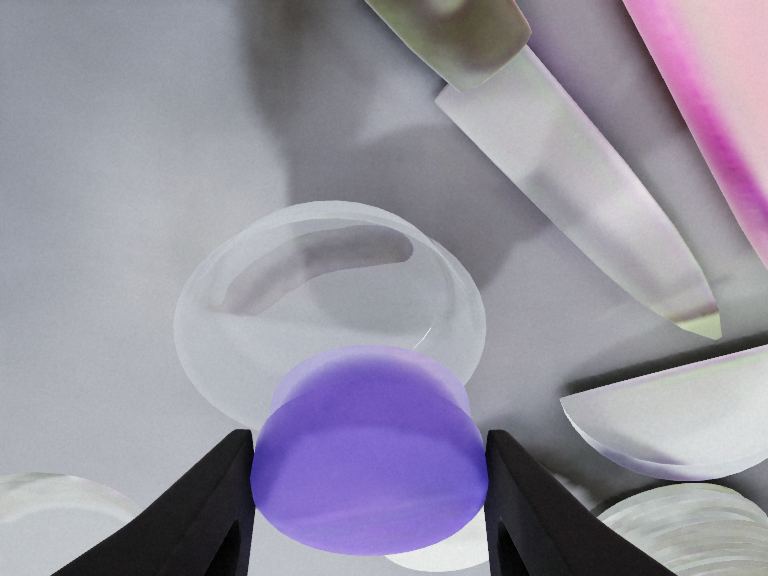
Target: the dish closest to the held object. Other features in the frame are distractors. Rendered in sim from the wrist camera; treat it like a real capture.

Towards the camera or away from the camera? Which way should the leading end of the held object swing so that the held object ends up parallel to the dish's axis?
Away
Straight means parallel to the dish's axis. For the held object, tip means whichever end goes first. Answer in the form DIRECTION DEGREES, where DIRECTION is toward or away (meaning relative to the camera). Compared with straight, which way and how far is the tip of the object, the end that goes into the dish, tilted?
toward 2
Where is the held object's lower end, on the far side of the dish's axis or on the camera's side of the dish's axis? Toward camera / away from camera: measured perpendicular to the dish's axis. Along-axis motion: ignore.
Far side
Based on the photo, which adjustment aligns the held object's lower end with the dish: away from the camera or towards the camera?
Towards
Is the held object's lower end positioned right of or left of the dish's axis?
Right
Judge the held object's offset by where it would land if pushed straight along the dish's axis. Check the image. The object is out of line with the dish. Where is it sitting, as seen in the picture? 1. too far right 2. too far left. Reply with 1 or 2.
1
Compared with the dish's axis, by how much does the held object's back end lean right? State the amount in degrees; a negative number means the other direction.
-3
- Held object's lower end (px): x=370, y=413
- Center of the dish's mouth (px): x=332, y=342
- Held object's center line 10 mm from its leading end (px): x=369, y=457
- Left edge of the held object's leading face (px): x=271, y=412
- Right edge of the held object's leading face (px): x=469, y=413
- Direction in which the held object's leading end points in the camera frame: [0.00, -0.65, 0.76]
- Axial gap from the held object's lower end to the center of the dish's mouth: 10.8 mm
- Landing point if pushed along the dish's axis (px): x=368, y=372
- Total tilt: 4 deg
